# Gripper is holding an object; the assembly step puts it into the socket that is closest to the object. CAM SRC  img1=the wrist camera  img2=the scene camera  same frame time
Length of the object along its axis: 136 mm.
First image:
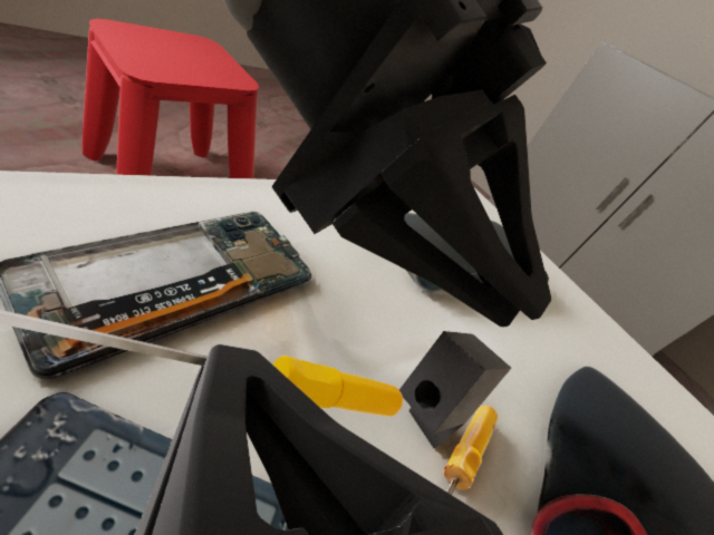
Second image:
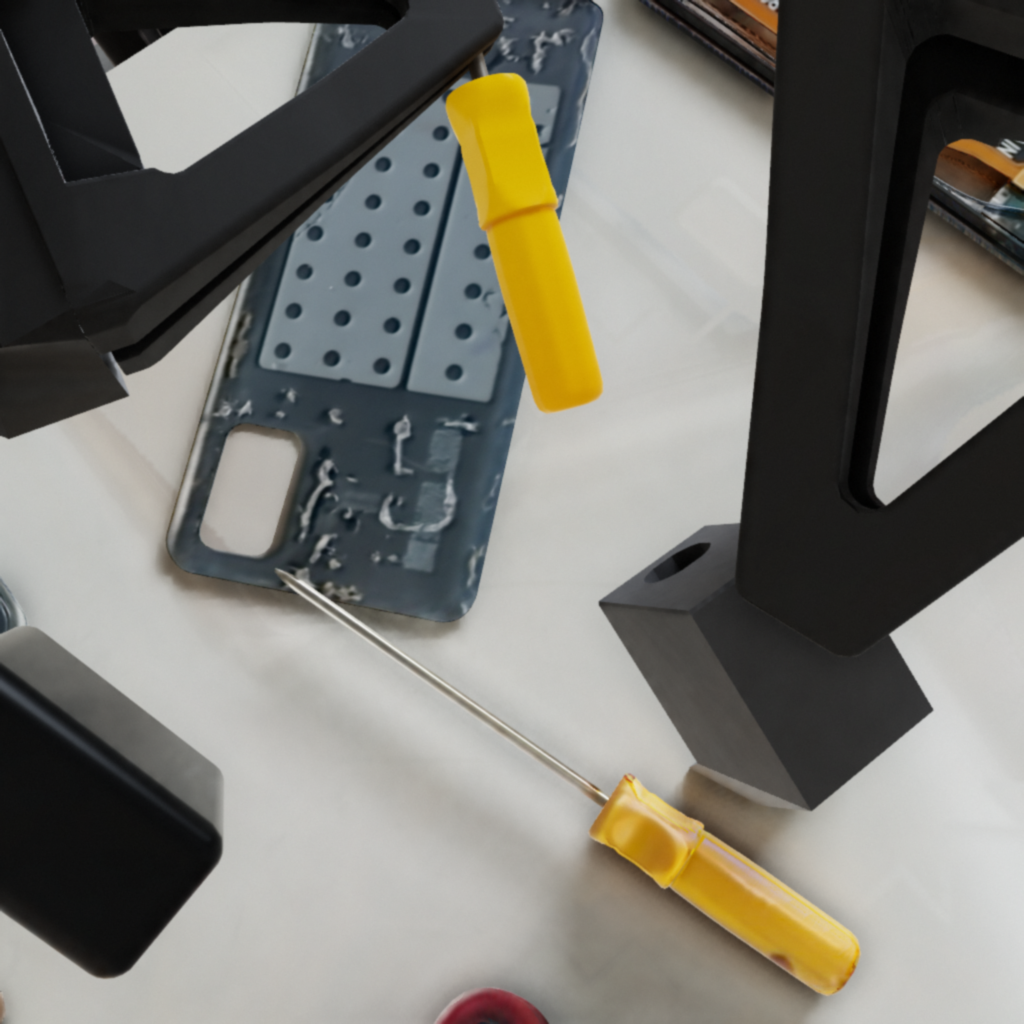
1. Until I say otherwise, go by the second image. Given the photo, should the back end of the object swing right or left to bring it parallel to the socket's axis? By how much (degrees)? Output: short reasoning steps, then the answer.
Leading end at [573, 407]
50 mm back along its center line: [485, 98]
If it were straight, that would be at [403, 130]
The difference has a component of 88.1 px right
At about 6.52 px/mm, that's 88.1 / 6.52 = 13.5 mm
Its back end leans asin(13.5 / 50) = 16° that way, so its leading end points left
=> 16 degrees left

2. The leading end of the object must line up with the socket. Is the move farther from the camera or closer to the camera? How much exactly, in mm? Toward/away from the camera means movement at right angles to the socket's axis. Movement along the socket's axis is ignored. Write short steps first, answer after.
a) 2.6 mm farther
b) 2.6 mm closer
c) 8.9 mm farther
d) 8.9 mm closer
The second image: leading end at [573, 407], socket at [676, 562]
The first image: leading end at [394, 401], socket at [427, 395]
Let g be the gap along the axis, d the offset away from the second image's camera, and s the offset to the right in the second image
s ≈ -1.2 mm
In the second image it looks 29.3 mm out along the axis: 0.97 g + 0.23 d = 29.3
In the first image it looks 12.6 mm out along the axis: 0.49 g + 0.84 d + 0.24 s = 12.6
Solving: g = 30.8 mm, d = -2.6 mm
=> a

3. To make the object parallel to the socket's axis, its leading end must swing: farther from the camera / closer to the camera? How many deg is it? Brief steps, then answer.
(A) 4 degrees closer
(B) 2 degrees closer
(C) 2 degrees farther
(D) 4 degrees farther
If it were straight, the object would be seen about 87° from end-on
It's seen about 91° from end-on
Its back end leans 91 - 87 = 4° farther from the camera, so its leading end points closer to the camera
=> D

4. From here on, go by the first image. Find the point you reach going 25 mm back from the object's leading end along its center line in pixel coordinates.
[343, 391]

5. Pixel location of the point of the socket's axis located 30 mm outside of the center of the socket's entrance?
[389, 401]

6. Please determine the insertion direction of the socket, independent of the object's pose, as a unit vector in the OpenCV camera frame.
[0.63, 0.17, 0.76]

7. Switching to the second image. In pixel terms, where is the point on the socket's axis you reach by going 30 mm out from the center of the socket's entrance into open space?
[581, 406]

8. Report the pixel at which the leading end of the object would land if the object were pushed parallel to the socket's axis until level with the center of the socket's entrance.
[672, 569]

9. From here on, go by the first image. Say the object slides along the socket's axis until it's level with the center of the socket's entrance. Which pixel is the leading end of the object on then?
[433, 395]

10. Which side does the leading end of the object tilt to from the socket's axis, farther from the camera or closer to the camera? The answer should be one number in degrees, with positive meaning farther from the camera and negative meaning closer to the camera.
-8

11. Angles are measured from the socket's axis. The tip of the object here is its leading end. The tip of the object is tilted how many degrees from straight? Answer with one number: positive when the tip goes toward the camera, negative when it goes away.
+8°
